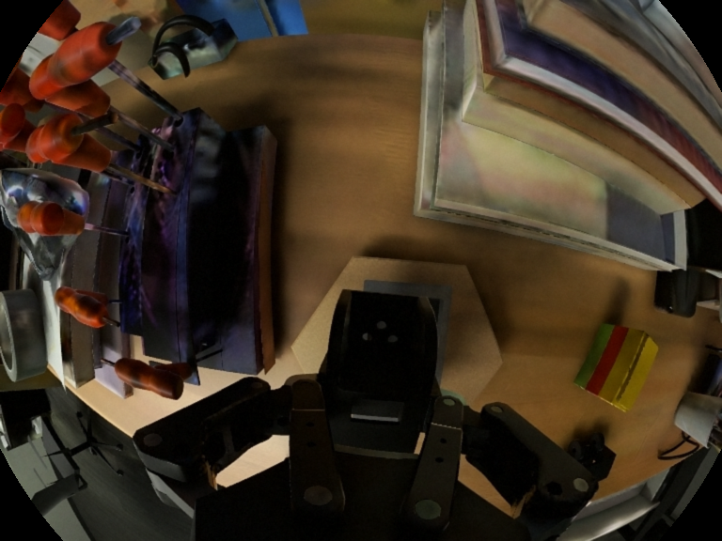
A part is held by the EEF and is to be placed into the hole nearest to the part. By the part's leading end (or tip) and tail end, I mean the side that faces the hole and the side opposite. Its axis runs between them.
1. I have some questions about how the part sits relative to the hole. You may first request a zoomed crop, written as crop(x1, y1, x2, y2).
crop(200, 170, 500, 470)
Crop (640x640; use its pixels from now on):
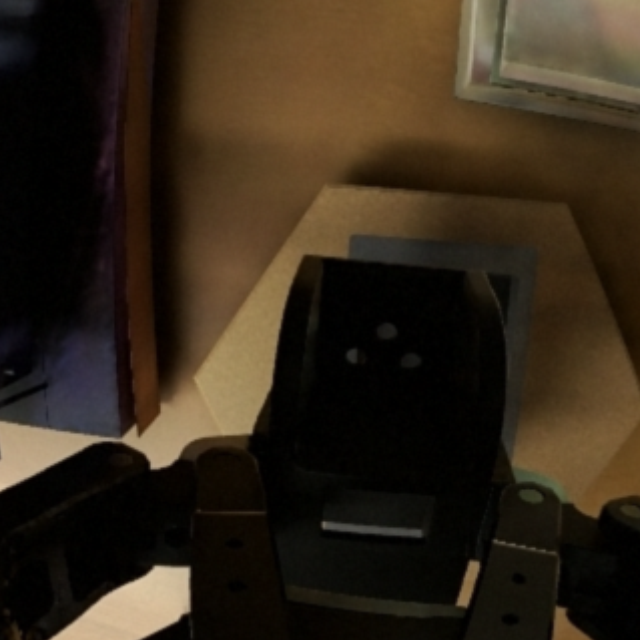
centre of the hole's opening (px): (429, 403)
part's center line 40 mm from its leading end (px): (373, 501)
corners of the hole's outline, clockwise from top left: (364, 263), (520, 275), (485, 523), (341, 515)
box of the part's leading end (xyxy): [287, 252, 484, 525]
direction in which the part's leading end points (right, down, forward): [0.07, -0.20, 0.98]
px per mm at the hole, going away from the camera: 3.0
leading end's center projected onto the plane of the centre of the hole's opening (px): (377, 379)
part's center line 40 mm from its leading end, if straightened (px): (376, 463)
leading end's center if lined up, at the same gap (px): (438, 433)
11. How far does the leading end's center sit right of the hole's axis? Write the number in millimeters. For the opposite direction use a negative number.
-15.1
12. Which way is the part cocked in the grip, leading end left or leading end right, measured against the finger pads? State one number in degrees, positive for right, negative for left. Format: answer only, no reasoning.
-1
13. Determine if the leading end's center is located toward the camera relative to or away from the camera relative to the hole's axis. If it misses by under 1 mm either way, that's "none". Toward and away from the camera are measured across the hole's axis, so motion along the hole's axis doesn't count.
toward
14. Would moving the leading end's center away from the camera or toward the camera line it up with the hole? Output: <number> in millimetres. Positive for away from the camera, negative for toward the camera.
10.3
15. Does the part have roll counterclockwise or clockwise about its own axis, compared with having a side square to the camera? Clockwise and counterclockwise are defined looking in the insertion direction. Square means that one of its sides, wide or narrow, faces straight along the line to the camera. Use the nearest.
clockwise
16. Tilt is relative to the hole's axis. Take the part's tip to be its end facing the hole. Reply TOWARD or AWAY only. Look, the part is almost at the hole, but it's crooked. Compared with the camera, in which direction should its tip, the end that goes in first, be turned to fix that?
AWAY
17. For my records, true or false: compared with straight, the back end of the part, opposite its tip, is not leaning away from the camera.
False
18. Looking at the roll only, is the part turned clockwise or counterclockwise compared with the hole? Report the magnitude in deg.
clockwise, 1 degree
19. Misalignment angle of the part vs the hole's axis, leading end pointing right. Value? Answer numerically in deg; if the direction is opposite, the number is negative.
3
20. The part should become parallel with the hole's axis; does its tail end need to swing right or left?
right
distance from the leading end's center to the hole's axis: 18.3 mm
